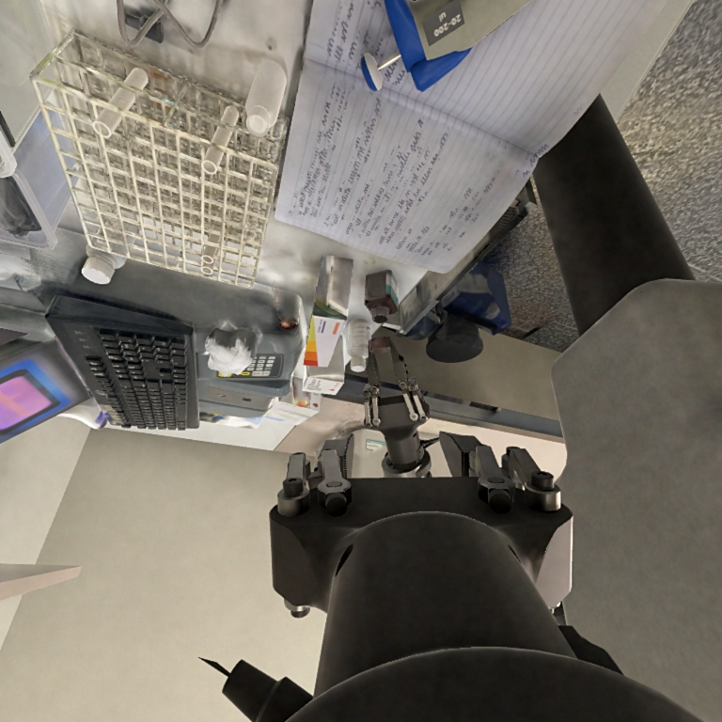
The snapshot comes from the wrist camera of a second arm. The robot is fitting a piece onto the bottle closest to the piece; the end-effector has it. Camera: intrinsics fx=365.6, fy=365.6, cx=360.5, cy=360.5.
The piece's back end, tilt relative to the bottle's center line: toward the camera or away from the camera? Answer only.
away
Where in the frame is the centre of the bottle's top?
(380, 319)
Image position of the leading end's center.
(379, 339)
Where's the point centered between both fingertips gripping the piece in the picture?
(378, 338)
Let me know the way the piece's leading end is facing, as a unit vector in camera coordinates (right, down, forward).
[-0.08, -0.96, 0.26]
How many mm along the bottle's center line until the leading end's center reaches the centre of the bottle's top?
28.4 mm
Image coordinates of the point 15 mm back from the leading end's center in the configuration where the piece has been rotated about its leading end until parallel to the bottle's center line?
(379, 349)
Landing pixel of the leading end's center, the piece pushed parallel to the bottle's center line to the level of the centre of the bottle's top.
(380, 321)
